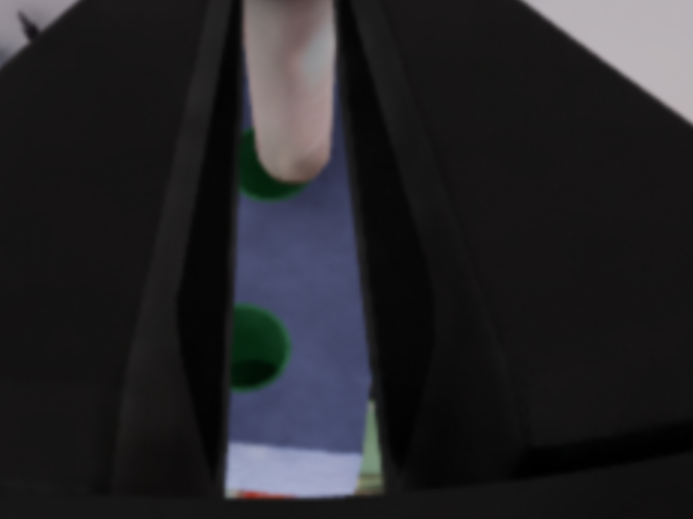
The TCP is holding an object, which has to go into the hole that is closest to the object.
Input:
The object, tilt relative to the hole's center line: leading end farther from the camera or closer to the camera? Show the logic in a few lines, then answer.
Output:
If it were straight, the object would be seen about 25° from end-on
It's seen about 21° from end-on
Its back end leans 25 - 21 = 4° closer to the camera, so its leading end points farther from the camera
So: Farther
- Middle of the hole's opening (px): (270, 162)
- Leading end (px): (294, 157)
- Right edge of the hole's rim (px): (311, 159)
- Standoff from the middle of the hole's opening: 1.2 mm
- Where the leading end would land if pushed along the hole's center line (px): (294, 160)
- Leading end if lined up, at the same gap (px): (270, 159)
